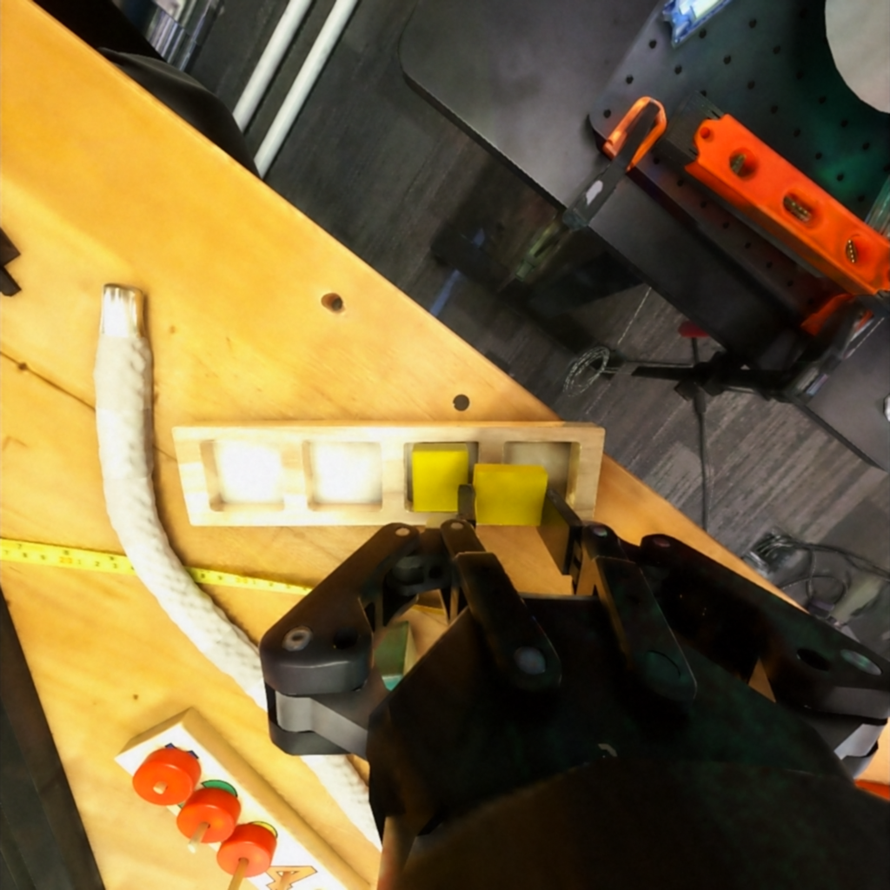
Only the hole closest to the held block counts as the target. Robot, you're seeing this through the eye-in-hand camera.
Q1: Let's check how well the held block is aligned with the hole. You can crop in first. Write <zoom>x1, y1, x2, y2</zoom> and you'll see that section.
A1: <zoom>390, 340, 660, 610</zoom>
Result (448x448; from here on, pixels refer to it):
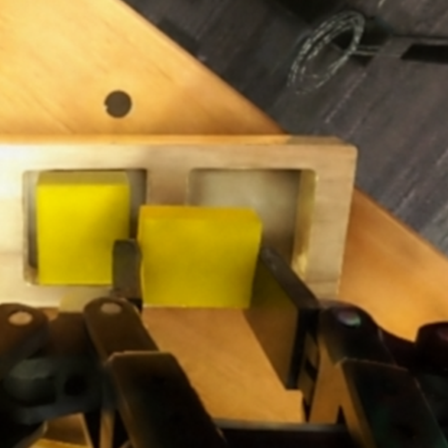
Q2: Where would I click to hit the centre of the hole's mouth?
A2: [247, 227]
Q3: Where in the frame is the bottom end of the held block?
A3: [191, 248]
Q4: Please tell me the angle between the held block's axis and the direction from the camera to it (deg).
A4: 27°
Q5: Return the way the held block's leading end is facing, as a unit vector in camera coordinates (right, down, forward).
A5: [0.01, -0.31, 0.95]
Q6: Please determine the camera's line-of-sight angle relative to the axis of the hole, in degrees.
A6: 25°
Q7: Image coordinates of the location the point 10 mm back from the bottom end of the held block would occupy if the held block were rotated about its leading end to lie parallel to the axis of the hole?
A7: [198, 261]
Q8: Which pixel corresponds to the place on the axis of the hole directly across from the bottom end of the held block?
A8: [261, 244]
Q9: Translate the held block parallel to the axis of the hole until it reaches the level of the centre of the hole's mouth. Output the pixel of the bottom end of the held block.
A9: [183, 231]
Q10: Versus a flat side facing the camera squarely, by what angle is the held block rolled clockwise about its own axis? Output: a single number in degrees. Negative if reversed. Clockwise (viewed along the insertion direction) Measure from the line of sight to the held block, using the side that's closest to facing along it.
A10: +22
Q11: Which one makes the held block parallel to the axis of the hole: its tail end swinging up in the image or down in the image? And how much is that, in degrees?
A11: up, 4°
